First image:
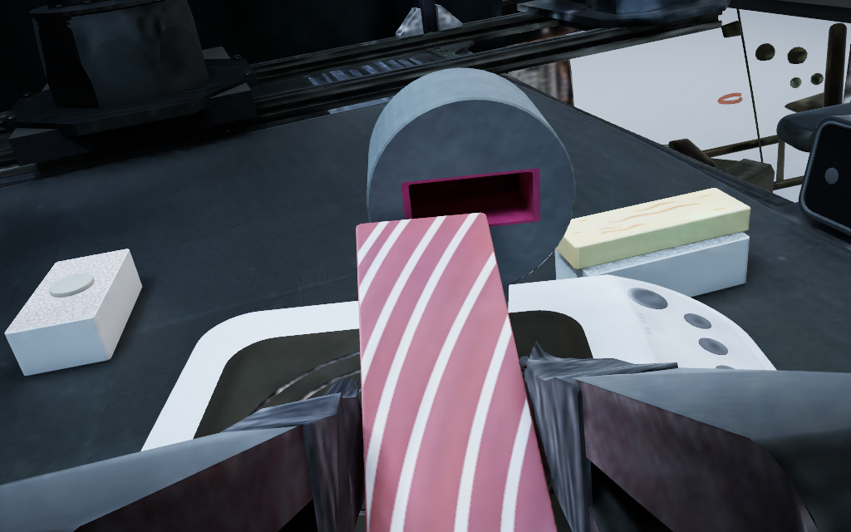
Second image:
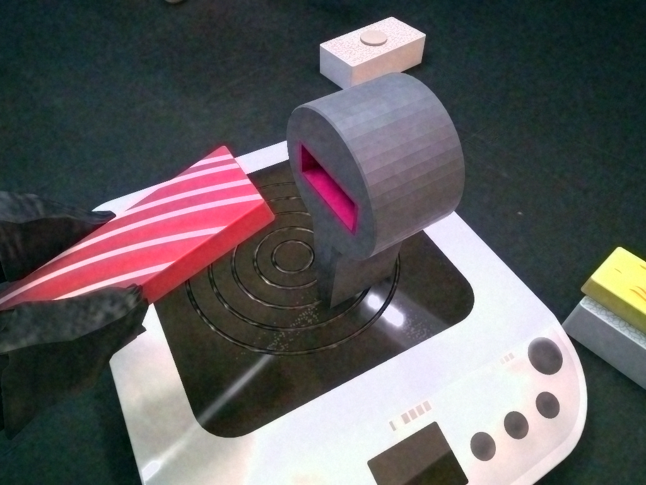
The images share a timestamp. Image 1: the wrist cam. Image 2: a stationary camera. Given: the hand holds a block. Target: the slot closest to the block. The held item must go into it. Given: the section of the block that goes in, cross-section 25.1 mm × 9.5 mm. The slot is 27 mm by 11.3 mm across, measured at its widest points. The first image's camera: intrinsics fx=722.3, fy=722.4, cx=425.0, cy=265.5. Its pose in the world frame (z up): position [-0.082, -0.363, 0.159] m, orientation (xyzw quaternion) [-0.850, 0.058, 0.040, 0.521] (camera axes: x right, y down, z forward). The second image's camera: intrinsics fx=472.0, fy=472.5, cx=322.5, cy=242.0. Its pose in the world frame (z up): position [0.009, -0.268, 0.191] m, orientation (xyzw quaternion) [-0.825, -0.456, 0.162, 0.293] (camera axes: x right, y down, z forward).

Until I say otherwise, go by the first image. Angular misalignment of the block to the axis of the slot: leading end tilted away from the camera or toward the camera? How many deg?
toward, 17 degrees
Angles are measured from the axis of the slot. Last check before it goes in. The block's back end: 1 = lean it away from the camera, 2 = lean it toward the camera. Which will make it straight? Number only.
2
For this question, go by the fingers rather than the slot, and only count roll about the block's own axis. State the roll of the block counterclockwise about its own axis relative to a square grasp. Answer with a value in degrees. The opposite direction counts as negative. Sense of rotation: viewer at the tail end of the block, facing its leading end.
-3
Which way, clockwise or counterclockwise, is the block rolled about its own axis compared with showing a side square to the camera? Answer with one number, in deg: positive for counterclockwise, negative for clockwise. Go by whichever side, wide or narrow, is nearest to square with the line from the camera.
-2
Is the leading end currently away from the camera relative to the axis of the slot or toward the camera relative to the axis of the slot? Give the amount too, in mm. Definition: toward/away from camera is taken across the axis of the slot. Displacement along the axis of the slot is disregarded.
toward, 3 mm
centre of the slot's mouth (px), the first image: (472, 202)
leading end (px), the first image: (422, 234)
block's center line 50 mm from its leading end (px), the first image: (450, 457)
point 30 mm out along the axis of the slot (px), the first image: (490, 263)
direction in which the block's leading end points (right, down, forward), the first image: [-0.09, -0.68, 0.72]
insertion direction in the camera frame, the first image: [-0.06, -0.45, 0.89]
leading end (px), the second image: (250, 180)
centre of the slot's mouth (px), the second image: (326, 187)
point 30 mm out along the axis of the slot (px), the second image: (228, 230)
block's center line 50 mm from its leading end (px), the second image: (96, 285)
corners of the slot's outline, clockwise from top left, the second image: (301, 143), (354, 204), (351, 231), (302, 172)
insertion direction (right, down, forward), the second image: [0.85, -0.41, 0.34]
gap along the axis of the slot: 17 mm
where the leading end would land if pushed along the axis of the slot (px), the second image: (304, 158)
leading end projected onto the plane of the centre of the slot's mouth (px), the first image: (417, 201)
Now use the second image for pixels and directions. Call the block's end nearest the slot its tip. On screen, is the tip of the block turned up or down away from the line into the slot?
up
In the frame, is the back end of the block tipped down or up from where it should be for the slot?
down
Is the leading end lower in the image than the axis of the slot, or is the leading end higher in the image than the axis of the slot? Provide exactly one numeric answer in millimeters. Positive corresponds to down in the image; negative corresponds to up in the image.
-10
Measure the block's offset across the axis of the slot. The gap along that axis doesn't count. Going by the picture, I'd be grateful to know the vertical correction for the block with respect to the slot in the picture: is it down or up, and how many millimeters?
Down, 10 mm
